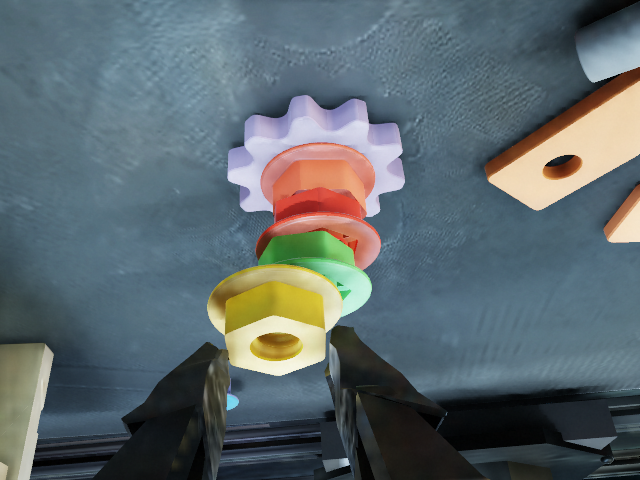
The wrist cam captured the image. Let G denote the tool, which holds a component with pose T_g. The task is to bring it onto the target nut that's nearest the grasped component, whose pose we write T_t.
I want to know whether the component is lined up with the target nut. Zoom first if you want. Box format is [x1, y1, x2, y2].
[90, 100, 470, 480]
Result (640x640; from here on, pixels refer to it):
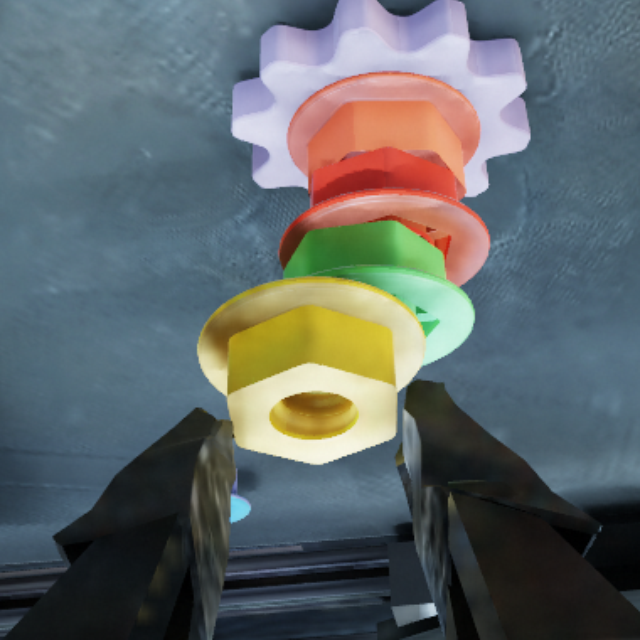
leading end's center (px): [312, 345]
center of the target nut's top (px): [366, 331]
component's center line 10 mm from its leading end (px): [313, 401]
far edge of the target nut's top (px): [366, 378]
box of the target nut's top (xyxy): [257, 275, 475, 378]
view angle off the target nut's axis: 62°
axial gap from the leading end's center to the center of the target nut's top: 0.0041 m
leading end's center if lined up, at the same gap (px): [367, 354]
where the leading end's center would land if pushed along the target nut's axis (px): [312, 322]
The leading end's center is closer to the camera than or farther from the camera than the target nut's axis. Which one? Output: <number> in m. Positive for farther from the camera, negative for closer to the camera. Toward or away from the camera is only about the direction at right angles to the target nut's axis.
-0.0038
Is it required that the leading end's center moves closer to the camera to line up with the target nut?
no
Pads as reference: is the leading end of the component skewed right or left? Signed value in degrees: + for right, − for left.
0
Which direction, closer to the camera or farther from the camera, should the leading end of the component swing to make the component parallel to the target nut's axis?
closer
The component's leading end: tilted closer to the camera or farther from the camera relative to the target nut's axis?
farther
